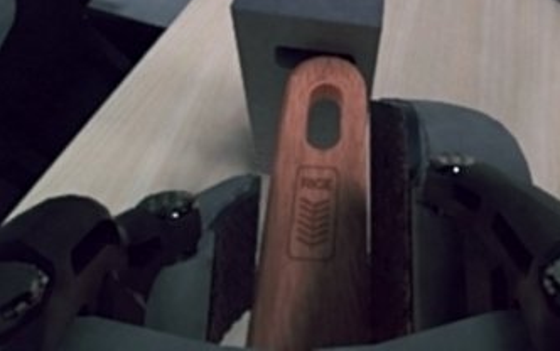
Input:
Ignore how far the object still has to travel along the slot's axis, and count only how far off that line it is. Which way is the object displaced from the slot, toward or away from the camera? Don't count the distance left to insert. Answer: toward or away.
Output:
toward

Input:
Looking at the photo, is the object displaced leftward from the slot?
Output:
No

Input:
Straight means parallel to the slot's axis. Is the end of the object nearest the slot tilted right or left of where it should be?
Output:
left

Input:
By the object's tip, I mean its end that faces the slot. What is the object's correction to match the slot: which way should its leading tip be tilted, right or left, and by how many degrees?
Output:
Right, 5 degrees
